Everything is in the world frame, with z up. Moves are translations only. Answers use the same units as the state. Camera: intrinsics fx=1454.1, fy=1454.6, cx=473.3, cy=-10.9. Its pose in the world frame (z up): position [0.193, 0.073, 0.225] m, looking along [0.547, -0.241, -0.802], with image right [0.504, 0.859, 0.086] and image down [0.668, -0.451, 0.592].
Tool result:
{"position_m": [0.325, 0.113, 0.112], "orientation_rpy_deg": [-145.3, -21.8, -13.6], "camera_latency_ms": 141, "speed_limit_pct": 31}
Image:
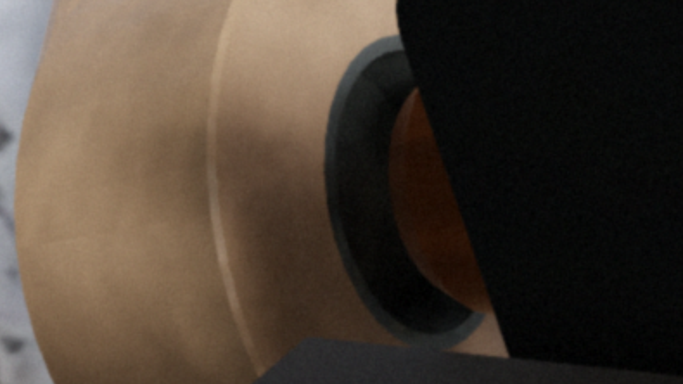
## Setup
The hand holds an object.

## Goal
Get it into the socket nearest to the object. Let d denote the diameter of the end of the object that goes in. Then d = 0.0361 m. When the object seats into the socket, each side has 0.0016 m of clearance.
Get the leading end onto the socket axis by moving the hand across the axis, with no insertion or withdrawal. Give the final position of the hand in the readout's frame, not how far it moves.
[0.322, 0.112, 0.114]
